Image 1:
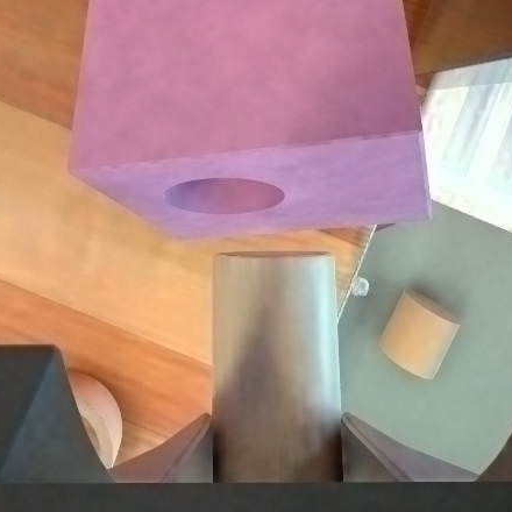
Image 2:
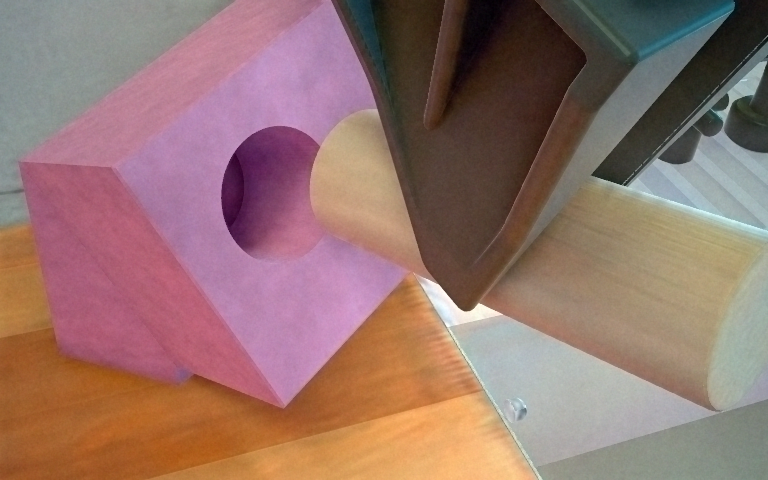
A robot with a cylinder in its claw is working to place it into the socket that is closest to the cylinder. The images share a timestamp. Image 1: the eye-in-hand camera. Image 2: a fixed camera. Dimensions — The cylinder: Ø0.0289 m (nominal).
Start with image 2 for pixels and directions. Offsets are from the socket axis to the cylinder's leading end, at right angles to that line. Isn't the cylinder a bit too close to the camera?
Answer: No
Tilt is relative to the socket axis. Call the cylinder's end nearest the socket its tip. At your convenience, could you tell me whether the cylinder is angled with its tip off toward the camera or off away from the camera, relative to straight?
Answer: Toward
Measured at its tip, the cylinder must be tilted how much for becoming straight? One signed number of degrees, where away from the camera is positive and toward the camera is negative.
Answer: +6°
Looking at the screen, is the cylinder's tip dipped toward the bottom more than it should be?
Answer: No
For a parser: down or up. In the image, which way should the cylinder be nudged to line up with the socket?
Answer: down
